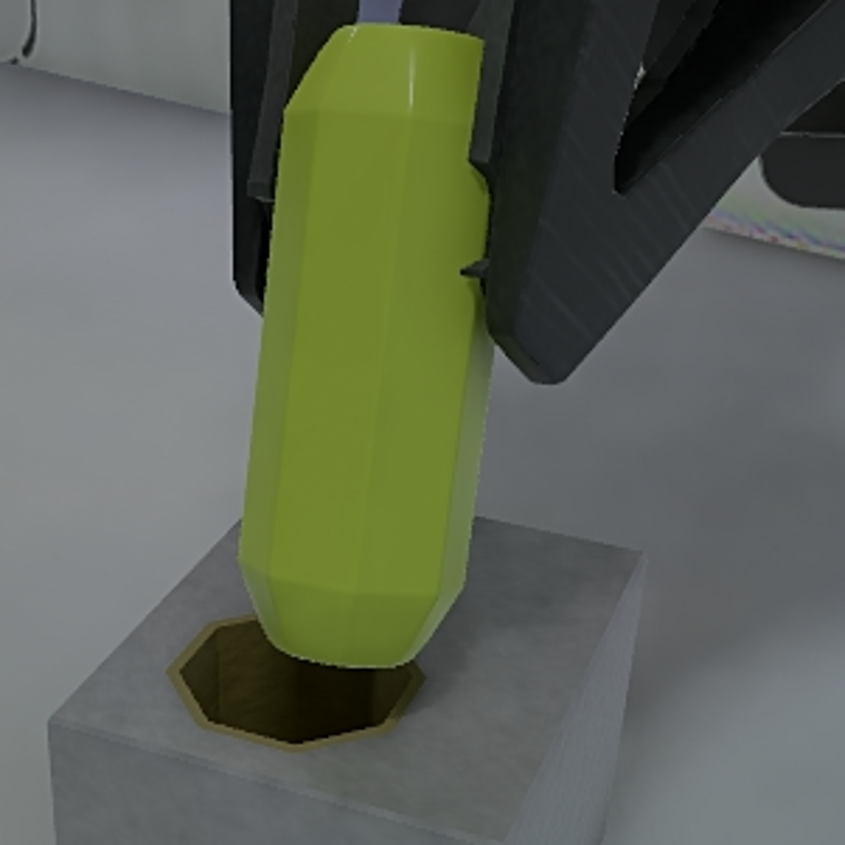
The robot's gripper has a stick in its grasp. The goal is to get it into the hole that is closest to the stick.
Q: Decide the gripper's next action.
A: Tilt the stick's upper end 4 deg to the left and 20 deg nearer to the camera, pivoting on its lower end. Shift the stick 4.1 mm to the left and 3.3 mm further from the camera. Then slide it straight in.

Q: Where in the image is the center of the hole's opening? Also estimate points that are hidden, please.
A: (295, 674)

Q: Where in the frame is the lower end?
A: (341, 649)

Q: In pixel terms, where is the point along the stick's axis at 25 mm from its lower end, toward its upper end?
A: (375, 367)

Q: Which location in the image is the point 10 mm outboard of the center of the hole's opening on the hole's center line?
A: (298, 581)

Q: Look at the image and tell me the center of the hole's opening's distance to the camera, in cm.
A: 14.7 cm

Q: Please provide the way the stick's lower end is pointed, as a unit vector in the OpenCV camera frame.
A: [-0.11, 0.98, 0.19]

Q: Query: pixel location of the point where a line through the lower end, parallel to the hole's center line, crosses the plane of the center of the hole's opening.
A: (339, 696)

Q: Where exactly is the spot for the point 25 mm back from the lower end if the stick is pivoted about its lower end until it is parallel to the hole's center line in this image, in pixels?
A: (352, 390)

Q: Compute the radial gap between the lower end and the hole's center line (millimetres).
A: 5.2
